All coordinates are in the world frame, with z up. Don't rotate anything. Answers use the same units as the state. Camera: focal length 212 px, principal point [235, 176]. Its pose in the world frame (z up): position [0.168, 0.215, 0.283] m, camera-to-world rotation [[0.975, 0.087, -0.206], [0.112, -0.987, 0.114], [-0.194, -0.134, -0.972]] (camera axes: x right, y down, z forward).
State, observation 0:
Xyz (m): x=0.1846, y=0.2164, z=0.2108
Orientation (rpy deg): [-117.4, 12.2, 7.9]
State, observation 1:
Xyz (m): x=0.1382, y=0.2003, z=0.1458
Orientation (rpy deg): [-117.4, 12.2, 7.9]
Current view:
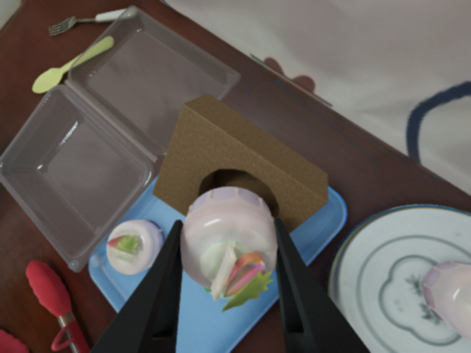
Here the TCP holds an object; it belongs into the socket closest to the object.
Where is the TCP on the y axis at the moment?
0.2003
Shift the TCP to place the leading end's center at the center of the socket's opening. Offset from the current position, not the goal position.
x=0.0026, y=0.0149, z=-0.0061
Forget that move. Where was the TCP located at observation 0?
x=0.1846, y=0.2164, z=0.2108
